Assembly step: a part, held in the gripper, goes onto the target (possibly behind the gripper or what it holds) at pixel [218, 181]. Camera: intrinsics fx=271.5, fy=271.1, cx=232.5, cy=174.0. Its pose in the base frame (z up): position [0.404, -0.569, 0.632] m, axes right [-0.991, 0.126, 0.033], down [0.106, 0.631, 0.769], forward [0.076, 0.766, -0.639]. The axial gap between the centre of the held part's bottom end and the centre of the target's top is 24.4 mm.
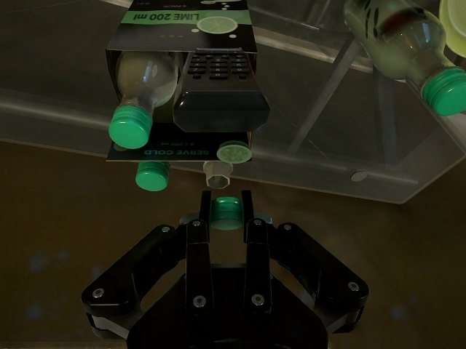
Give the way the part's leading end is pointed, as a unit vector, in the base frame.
[-0.03, -0.14, -0.99]

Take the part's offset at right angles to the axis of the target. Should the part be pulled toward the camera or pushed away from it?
pushed

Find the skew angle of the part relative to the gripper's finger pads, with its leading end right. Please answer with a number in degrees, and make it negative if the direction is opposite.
-0.3

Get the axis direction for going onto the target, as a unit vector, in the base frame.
[0.00, 0.00, -1.00]

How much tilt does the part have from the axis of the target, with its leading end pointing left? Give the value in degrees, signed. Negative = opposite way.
-0.4

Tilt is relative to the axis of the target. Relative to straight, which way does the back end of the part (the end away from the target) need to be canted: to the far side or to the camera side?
Camera side
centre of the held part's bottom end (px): x=226, y=204
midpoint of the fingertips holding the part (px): x=226, y=201
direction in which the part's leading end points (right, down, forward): [-0.02, -0.85, 0.52]
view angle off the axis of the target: 51.8°
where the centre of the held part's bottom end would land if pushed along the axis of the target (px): x=225, y=179
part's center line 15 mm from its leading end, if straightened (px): x=226, y=221
